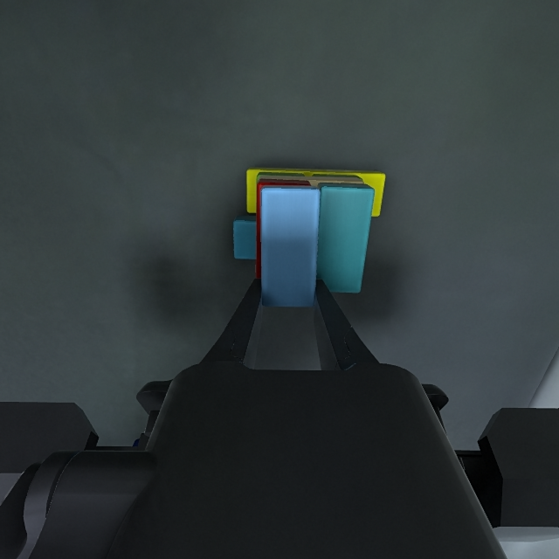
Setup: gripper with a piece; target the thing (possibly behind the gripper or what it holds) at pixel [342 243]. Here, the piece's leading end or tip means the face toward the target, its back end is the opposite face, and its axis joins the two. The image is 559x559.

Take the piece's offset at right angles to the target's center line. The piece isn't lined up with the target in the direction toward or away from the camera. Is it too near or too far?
Too near
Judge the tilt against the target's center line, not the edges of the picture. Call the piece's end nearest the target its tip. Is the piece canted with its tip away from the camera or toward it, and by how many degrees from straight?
Tip away from the camera, 4°
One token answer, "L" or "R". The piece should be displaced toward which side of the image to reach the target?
R
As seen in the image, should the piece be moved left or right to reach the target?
Right
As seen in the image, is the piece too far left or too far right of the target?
Too far left
